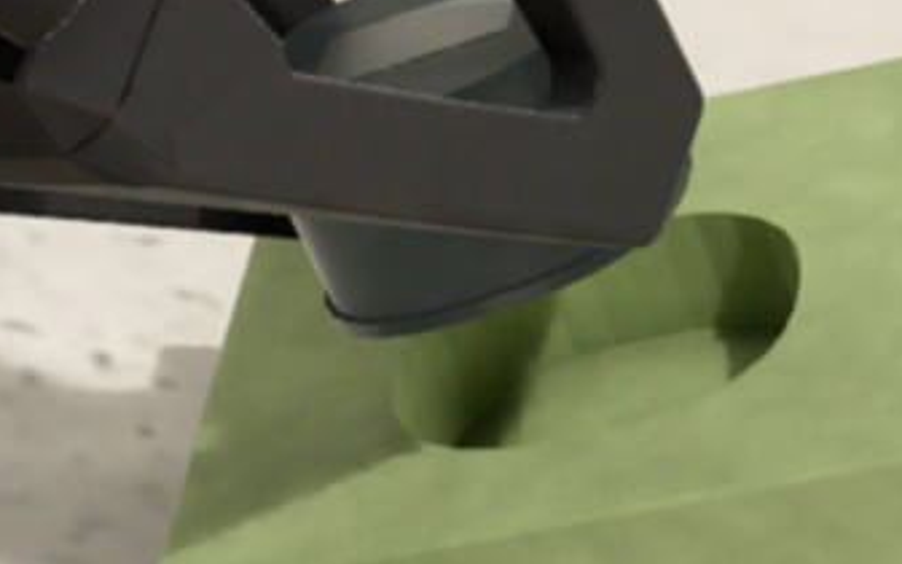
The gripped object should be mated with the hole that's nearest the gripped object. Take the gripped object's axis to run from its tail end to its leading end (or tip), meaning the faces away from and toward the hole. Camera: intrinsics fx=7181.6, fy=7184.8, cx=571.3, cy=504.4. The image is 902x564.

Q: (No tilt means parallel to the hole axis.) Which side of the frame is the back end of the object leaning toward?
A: Left
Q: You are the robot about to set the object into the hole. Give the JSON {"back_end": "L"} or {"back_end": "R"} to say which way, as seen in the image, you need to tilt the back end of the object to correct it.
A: {"back_end": "R"}
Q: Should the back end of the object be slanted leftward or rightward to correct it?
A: It should be slanted rightward.
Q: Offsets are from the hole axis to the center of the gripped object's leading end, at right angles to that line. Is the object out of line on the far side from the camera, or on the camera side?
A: On the camera side, 2 mm.
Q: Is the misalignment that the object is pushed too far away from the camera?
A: No
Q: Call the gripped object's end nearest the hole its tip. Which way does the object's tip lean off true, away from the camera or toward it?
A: Toward
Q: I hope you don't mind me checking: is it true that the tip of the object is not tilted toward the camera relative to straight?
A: No
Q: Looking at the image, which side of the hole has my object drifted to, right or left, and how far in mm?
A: Left, 4 mm
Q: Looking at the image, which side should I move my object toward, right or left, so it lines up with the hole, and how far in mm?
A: Right, 4 mm
